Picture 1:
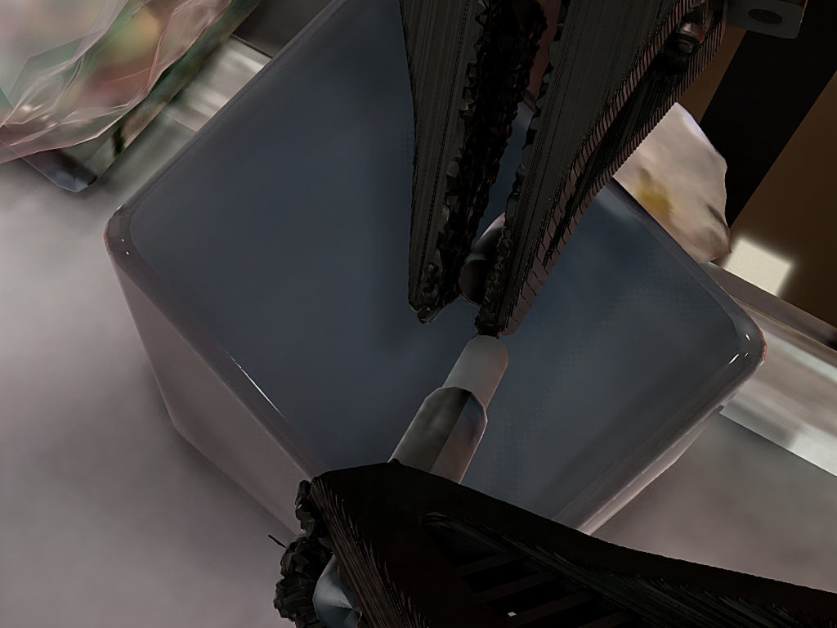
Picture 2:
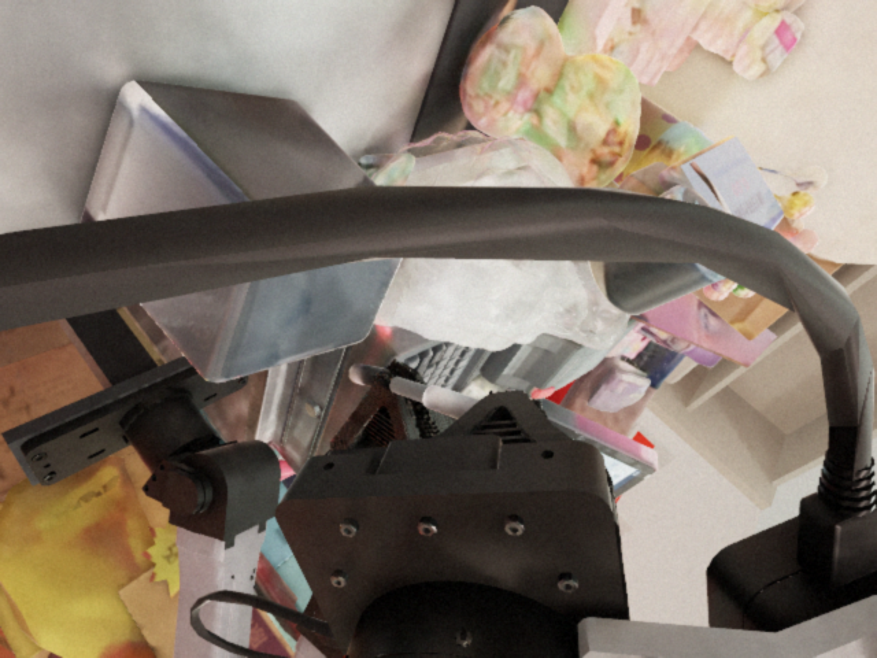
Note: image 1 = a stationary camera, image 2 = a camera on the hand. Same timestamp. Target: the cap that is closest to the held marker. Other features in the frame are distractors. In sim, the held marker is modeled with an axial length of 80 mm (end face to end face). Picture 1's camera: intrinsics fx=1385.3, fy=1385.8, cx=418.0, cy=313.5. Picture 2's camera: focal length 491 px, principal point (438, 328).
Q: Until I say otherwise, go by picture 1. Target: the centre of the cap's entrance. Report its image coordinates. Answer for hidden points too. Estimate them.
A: (483, 282)
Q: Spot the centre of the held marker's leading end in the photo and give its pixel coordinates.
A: (485, 356)
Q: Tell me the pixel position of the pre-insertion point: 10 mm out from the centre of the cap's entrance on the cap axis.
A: (468, 302)
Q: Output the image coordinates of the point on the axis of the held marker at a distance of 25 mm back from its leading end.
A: (453, 417)
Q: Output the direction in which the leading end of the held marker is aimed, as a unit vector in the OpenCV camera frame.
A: [0.24, -0.35, 0.91]
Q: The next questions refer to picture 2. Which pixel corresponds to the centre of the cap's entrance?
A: (386, 379)
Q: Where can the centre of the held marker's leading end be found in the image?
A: (396, 384)
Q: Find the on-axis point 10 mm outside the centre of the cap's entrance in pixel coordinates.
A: (398, 382)
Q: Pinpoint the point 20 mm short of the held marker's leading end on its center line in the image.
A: (424, 394)
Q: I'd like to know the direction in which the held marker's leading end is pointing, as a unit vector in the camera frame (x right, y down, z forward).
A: [-0.69, -0.14, 0.71]
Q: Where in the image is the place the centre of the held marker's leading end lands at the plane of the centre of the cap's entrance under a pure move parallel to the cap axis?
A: (373, 379)
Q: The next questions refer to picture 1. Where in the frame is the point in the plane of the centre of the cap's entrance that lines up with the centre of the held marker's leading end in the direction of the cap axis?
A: (511, 317)
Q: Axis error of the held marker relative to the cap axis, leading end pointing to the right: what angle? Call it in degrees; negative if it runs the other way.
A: -4
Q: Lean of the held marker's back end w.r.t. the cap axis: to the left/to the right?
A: Right
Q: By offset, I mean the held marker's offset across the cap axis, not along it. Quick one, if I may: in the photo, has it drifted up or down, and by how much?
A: Down, 6.3 mm
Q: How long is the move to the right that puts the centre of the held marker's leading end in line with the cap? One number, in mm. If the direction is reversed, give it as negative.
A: -5.4
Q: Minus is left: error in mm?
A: 5.4 mm
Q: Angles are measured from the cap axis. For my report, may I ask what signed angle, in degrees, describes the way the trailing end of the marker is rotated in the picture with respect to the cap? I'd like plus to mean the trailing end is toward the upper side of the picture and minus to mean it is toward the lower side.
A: +2°
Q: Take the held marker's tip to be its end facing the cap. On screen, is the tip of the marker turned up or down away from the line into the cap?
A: down
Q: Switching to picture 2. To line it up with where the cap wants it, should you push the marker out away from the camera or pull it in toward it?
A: Push out
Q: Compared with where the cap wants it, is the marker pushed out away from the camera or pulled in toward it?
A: Pulled in
